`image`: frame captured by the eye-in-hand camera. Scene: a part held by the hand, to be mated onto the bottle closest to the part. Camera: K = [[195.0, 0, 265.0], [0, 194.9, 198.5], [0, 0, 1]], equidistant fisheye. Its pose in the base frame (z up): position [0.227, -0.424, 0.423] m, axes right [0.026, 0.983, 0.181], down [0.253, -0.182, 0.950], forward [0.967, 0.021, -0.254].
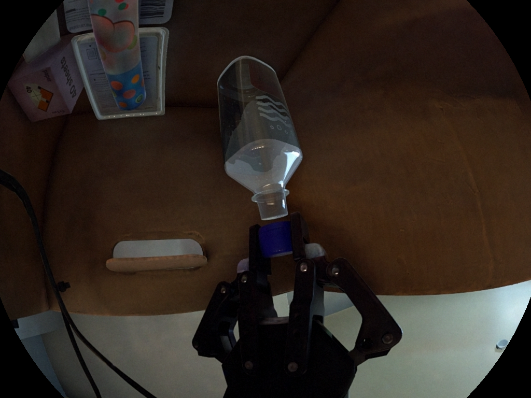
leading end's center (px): [276, 226]
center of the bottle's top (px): [274, 216]
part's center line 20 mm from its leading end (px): [281, 252]
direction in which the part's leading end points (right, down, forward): [-0.17, -0.91, 0.37]
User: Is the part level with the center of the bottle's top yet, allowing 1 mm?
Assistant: no
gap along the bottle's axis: 9.9 mm
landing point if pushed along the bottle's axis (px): [274, 214]
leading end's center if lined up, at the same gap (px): [276, 228]
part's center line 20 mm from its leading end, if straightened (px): [281, 252]
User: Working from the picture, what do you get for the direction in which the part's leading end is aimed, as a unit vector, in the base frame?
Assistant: [0.12, 0.01, -0.99]
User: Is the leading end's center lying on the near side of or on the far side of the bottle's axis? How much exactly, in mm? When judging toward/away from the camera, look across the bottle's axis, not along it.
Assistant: Unclear from this view: probably between 20.0 mm to the near side and 3.0 mm to the far side. A closer look or another angle would help.
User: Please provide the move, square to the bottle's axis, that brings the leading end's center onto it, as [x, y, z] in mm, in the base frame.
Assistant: [14.0, 0.6, 0.0]
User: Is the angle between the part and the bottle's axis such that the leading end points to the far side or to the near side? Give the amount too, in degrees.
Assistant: far side, 7.0°
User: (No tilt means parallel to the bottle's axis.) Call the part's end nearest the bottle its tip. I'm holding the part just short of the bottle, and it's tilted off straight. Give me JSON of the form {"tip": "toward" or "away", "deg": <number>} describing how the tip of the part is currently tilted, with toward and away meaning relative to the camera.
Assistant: {"tip": "away", "deg": 7.0}
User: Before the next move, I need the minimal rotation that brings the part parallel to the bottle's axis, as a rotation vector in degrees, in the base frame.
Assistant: [0, 7, 0]
